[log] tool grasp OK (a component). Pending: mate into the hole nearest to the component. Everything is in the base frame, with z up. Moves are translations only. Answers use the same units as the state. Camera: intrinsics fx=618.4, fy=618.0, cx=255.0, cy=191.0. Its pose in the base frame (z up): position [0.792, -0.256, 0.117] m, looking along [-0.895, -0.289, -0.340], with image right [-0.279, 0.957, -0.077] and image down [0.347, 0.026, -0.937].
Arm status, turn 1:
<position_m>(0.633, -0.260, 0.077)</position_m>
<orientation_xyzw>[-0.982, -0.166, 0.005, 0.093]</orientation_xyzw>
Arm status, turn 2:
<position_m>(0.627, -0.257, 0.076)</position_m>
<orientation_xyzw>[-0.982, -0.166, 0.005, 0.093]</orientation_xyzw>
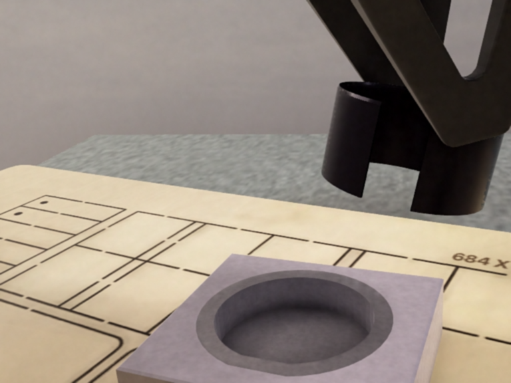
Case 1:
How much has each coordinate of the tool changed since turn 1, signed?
(-0.006, 0.003, -0.001)
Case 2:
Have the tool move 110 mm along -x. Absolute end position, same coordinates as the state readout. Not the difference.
(0.517, -0.257, 0.076)
